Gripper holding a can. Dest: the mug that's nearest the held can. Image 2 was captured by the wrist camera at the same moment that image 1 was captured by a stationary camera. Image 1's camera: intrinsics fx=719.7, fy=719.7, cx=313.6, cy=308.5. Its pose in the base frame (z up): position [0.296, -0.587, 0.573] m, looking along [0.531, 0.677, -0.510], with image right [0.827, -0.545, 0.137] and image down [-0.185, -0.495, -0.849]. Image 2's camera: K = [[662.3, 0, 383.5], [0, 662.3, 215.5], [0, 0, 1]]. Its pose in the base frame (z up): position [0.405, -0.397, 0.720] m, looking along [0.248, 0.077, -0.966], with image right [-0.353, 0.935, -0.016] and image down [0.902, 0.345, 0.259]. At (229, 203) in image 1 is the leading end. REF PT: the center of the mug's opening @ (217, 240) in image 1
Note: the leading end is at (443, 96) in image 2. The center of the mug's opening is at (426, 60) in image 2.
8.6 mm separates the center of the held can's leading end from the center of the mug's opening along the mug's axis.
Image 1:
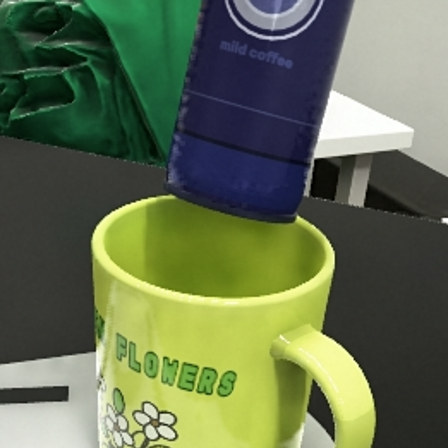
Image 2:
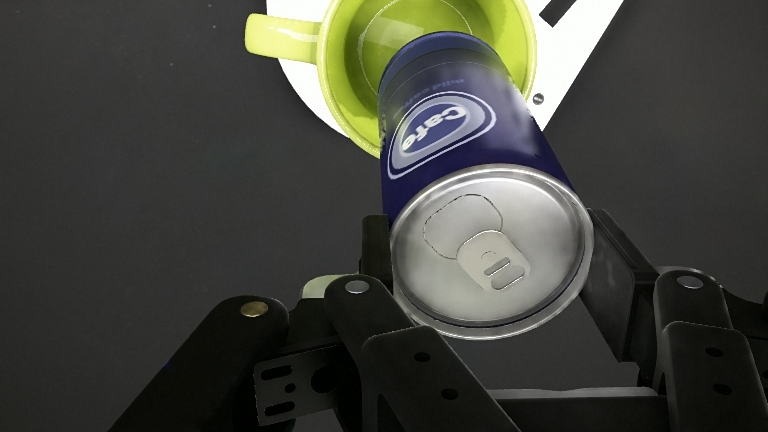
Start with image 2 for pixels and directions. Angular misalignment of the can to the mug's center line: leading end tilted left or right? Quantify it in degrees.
2.5° left
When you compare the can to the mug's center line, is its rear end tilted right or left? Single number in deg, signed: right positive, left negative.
+2.5
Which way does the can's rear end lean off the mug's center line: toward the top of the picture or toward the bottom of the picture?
down
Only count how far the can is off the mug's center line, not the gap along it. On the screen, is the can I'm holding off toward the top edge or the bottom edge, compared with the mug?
bottom
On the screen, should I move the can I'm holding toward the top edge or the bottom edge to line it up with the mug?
top
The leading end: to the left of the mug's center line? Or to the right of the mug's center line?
right
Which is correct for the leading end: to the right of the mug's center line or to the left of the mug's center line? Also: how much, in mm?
6.2 mm right
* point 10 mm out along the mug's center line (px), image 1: (218, 214)
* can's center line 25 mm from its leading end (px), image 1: (246, 136)
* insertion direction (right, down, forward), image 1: [-0.14, 0.85, 0.51]
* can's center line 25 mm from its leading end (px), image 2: (451, 123)
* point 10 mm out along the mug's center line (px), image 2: (428, 61)
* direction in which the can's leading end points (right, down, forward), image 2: [-0.03, -0.53, 0.85]
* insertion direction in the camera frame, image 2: [0.02, -0.26, 0.97]
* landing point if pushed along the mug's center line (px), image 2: (442, 94)
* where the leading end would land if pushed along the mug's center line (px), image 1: (228, 224)
